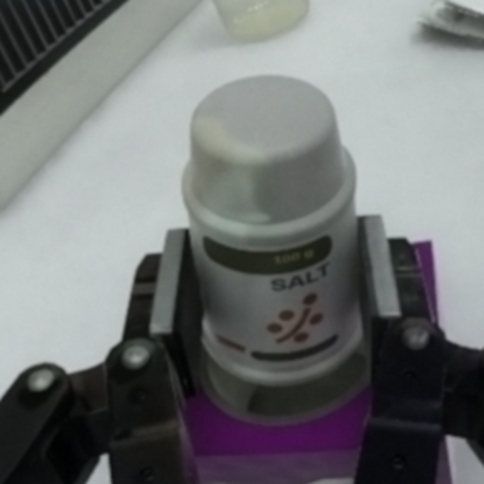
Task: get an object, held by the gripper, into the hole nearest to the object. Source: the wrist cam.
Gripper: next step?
Tilt the object's top 10° left and 7° away from the camera, pivoting on its bottom. Then push it straight in.
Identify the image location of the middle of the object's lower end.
[282, 317]
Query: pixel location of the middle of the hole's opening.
[291, 341]
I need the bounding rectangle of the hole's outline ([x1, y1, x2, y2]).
[207, 277, 379, 415]
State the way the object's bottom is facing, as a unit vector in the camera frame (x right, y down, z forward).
[0.08, 0.73, 0.68]
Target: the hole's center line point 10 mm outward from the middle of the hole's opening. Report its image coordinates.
[281, 318]
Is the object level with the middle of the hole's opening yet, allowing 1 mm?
no
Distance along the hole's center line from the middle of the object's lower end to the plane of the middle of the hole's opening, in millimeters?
9.7 mm
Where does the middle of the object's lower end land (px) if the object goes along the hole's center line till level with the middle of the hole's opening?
[291, 340]
